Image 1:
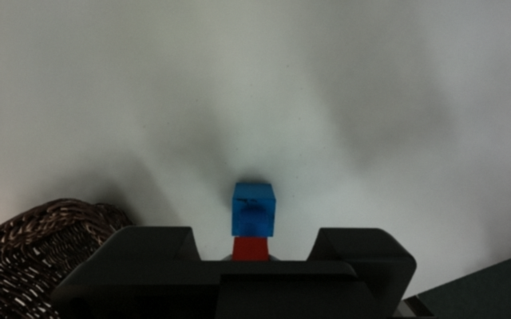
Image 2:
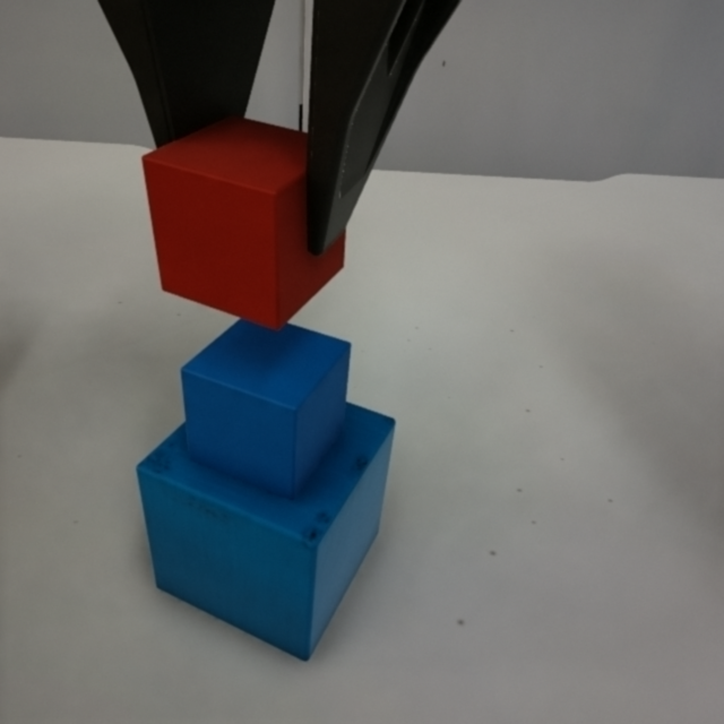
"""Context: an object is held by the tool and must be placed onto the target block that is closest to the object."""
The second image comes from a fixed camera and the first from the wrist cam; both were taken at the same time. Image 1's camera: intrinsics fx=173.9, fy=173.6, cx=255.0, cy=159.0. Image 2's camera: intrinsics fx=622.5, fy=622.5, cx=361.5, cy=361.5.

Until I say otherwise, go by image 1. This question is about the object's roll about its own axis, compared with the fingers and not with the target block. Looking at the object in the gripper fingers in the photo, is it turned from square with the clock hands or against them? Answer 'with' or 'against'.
with

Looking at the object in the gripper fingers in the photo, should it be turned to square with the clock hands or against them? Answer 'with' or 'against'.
against

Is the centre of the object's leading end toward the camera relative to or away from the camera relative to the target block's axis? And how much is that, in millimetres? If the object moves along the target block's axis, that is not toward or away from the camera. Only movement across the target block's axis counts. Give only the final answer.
0.3 mm toward

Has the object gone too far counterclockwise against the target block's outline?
No

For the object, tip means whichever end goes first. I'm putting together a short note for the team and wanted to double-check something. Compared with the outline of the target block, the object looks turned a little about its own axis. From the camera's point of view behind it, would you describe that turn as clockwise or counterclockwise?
Clockwise

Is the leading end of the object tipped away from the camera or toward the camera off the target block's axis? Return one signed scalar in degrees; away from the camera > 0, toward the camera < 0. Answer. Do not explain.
-3.8

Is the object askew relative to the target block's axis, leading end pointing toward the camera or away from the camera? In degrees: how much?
3.8 degrees toward

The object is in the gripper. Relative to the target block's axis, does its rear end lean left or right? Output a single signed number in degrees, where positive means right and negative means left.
0.6

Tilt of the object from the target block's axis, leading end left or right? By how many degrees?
0.6 degrees left

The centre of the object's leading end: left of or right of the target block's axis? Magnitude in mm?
3.4 mm left

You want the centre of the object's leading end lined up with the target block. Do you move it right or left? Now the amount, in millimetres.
3.4 mm right
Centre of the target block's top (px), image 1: (253, 236)
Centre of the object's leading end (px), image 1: (249, 249)
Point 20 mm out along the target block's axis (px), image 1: (253, 251)
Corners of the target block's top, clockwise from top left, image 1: (238, 223), (268, 223), (267, 249), (238, 249)
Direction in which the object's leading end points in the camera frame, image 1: [-0.03, -0.29, 0.96]
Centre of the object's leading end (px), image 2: (257, 279)
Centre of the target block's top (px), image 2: (270, 353)
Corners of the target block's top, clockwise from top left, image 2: (177, 367), (248, 309), (353, 341), (296, 408)
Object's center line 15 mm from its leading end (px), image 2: (254, 215)
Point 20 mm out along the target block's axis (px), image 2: (270, 276)
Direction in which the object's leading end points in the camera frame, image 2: [-0.07, 0.78, 0.62]
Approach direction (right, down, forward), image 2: [-0.08, 0.82, 0.57]
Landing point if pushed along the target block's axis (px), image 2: (258, 349)
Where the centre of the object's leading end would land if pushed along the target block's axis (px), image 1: (250, 236)
